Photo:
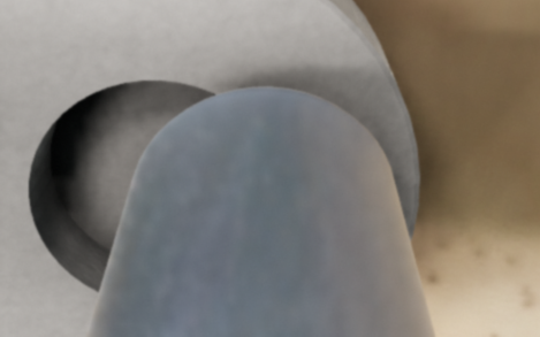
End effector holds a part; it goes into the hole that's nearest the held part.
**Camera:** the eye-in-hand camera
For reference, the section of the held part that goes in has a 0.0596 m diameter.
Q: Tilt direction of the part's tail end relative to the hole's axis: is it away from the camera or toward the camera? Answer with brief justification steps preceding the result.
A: If it were straight, the part would be seen about 27° from end-on
It's seen about 32° from end-on
Its tail end leans 32 - 27 = 5° away from the camera, so its leading end points toward the camera
Answer: Away

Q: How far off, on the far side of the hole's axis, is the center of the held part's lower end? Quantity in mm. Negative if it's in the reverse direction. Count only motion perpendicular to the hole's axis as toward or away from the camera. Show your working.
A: Leading end at (265,198), hole at (159,199)
Gap along the axis ≈ 10.2 mm
Pushed straight in, it lands at (266,179)
Its miss has a component of 34.7 px toward the camera
Scale that way ≈ 3.73 px/mm
Offset = 34.7 / 3.73 = 9.3 mm
Answer: -9.3

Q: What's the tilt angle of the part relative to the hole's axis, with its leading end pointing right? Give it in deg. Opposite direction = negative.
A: -1
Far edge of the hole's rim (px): (144,305)
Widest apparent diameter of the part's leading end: 254 px
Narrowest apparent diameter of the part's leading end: 215 px
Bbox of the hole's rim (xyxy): [28, 80, 286, 306]
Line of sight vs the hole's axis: 28 degrees
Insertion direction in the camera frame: [-0.10, -0.35, 0.93]
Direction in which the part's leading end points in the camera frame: [-0.11, -0.43, 0.90]
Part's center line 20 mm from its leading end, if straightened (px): (264,242)
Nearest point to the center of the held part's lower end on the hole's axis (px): (154,219)
